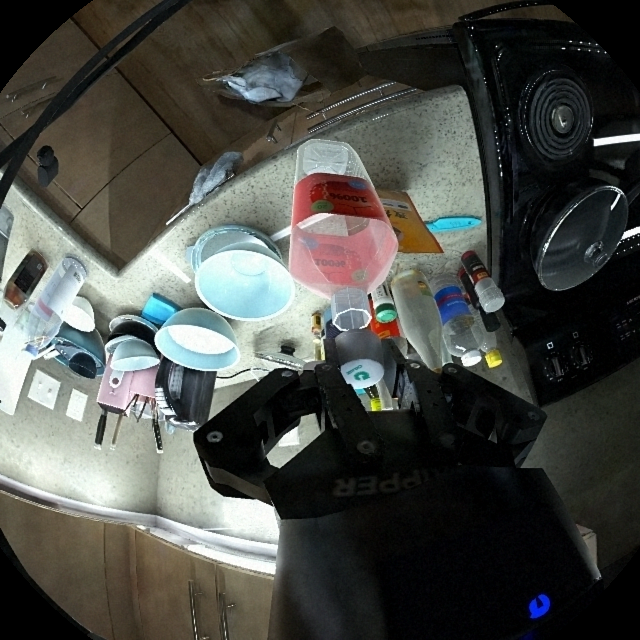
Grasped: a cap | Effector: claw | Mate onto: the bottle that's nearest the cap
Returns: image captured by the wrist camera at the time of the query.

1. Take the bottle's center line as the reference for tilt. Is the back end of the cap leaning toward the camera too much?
Yes

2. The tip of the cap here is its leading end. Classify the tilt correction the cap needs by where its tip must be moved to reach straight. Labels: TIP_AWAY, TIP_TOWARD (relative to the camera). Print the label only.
TIP_TOWARD

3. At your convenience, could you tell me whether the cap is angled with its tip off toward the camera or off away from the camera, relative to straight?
Away
